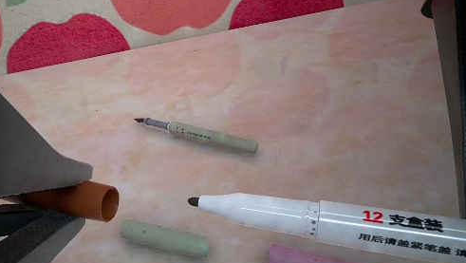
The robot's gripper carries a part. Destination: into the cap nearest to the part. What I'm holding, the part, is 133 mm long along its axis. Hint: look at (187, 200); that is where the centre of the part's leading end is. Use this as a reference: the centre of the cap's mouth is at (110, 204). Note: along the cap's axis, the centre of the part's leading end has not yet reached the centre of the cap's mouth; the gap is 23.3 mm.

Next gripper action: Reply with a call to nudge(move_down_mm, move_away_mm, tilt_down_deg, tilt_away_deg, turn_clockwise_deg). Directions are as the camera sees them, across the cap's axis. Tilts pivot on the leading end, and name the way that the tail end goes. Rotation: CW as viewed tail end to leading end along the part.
nudge(5.3, -0.2, 2, -3, 0)
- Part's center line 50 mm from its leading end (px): (398, 233)
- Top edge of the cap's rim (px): (113, 188)
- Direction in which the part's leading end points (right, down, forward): [-0.93, -0.11, 0.34]
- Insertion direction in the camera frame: [-0.91, -0.13, 0.40]
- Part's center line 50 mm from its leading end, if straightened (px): (400, 240)
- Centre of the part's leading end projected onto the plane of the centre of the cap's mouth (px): (114, 186)
